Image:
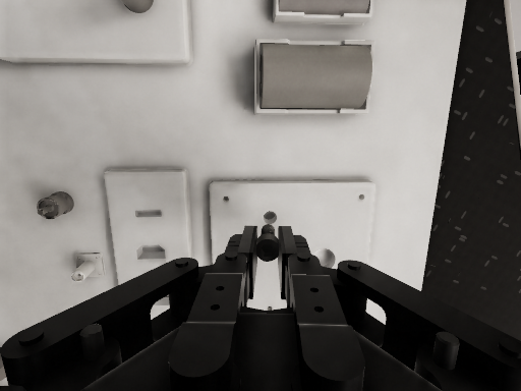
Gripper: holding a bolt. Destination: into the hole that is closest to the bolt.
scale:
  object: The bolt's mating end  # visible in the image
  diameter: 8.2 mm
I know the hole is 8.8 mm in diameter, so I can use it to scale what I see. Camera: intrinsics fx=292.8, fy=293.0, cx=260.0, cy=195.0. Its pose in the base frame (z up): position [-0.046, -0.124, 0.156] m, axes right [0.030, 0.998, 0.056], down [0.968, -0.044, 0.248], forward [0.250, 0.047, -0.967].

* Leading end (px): (268, 230)
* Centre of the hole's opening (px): (270, 217)
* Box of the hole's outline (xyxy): [263, 211, 276, 224]
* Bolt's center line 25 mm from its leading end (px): (267, 247)
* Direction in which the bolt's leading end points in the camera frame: [0.03, -0.25, 0.97]
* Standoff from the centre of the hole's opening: 18.9 mm
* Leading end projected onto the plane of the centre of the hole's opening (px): (265, 220)
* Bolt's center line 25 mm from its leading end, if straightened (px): (271, 247)
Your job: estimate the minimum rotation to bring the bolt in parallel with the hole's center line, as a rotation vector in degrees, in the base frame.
[-5, 0, 0]
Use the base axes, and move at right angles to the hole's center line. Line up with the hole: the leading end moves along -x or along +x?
-x
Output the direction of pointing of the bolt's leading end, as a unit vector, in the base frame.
[0.00, 0.09, -1.00]
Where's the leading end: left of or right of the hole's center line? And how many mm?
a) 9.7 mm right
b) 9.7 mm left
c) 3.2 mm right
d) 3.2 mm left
d
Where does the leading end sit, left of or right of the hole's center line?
Left
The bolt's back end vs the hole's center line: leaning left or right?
Left
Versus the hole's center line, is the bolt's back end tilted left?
Yes
